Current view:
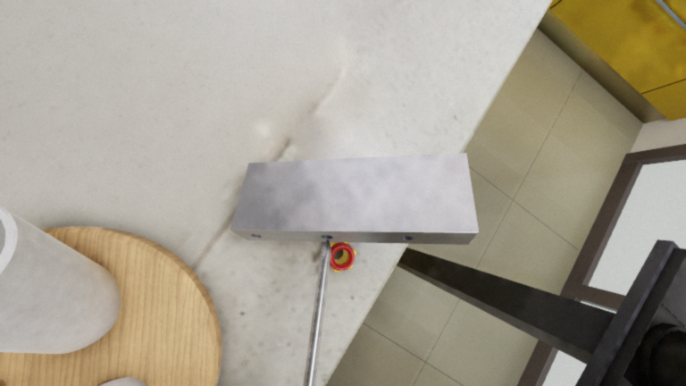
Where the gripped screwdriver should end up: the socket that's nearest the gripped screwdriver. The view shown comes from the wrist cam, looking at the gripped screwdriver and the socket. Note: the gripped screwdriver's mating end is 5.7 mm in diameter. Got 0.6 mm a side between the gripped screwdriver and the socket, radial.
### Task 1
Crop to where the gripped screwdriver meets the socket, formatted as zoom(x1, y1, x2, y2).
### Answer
zoom(270, 210, 370, 310)
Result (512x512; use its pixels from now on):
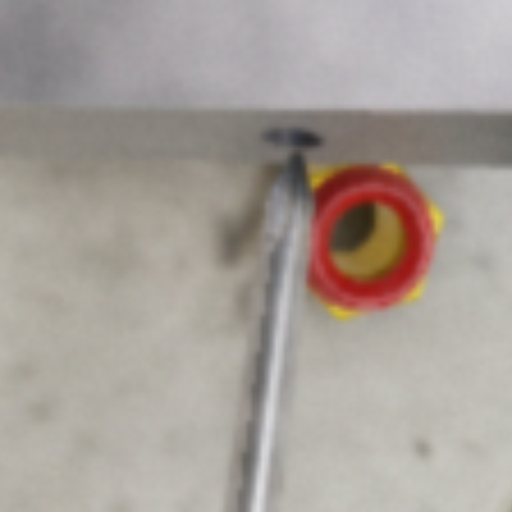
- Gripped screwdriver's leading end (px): (297, 152)
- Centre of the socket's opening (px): (292, 138)
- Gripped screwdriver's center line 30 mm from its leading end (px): (261, 430)
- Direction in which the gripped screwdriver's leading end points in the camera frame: [0.10, -0.90, 0.43]

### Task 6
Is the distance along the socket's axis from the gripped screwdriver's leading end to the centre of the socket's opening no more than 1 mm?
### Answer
Yes
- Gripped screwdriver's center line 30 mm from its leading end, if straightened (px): (267, 430)
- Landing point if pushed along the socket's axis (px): (297, 149)

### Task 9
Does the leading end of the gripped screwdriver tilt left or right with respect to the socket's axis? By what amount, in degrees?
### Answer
Right, 1°

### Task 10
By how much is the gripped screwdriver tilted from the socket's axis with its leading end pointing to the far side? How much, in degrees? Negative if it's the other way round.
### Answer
-1
